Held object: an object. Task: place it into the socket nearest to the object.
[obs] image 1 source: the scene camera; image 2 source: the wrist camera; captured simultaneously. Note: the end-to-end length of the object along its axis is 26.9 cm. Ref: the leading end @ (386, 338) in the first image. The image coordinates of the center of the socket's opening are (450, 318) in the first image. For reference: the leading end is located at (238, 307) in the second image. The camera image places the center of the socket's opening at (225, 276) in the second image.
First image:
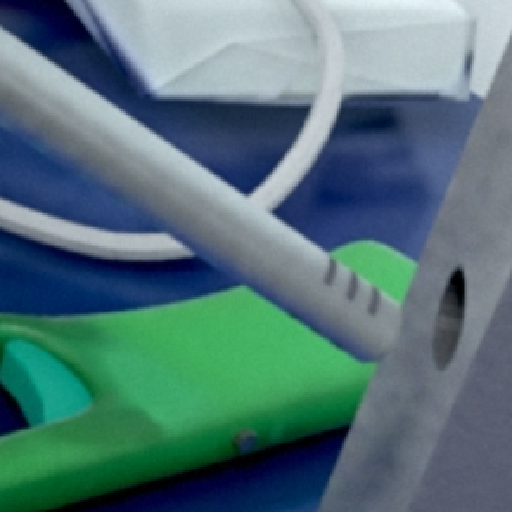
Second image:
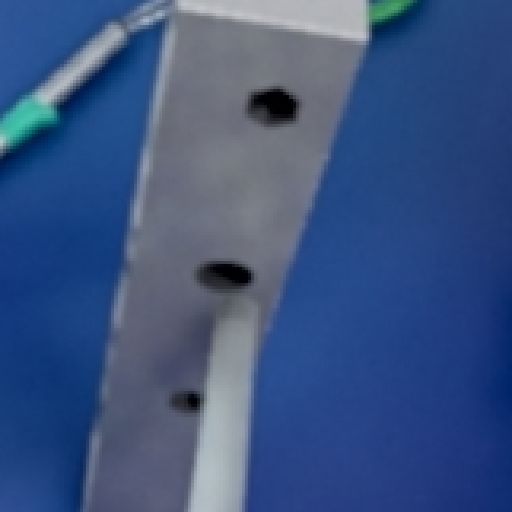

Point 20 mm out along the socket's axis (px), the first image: (249, 278)
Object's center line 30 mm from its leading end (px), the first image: (128, 171)
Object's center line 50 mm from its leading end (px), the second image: (230, 454)
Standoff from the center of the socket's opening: 6.1 mm
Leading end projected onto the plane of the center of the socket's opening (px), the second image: (239, 283)
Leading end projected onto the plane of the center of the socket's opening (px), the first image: (447, 350)
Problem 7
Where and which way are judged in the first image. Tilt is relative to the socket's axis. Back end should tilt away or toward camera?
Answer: away
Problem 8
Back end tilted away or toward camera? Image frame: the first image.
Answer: toward
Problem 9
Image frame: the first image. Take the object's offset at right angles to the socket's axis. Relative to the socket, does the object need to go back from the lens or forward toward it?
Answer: Back from the lens, 1.6 mm.
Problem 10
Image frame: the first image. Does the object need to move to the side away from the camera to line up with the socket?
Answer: Yes
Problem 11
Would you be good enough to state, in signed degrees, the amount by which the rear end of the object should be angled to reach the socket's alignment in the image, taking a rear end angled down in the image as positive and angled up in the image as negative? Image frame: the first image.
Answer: +20°
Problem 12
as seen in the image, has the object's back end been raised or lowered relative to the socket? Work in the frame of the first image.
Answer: it's been raised.
